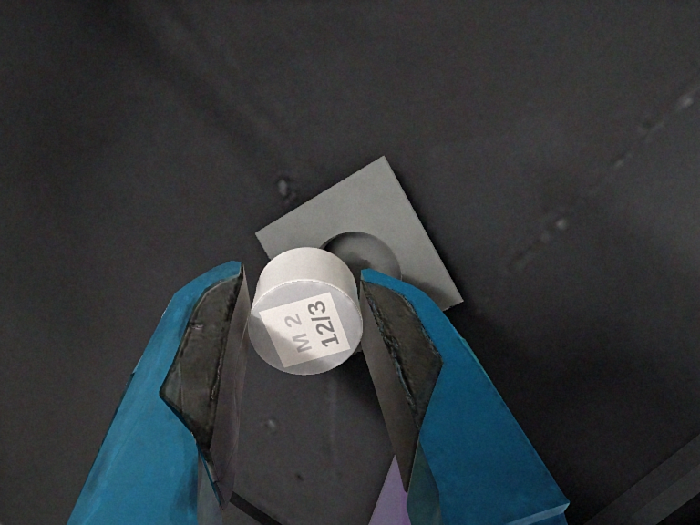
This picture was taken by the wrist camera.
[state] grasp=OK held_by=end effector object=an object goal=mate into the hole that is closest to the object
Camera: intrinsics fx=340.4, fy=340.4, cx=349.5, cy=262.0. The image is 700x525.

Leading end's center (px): (307, 293)
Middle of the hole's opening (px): (354, 278)
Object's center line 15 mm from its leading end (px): (307, 312)
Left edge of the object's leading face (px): (257, 297)
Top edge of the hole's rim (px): (354, 231)
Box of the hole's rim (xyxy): [308, 231, 401, 324]
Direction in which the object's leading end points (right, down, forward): [-0.10, -0.40, 0.91]

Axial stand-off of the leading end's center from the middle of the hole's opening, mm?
Unclear from nearly end-on: about 7 to 24 mm. A side view would help.
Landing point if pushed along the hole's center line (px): (317, 284)

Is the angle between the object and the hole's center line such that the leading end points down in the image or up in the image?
Up

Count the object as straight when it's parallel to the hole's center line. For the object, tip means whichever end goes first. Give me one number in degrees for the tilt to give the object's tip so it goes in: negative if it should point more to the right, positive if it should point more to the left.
-14°

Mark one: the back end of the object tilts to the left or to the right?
right

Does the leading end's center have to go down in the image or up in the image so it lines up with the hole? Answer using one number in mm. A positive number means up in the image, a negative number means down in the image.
+3.2

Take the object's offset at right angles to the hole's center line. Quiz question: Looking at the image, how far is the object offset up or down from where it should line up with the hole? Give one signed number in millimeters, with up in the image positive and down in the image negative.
-3.2 mm
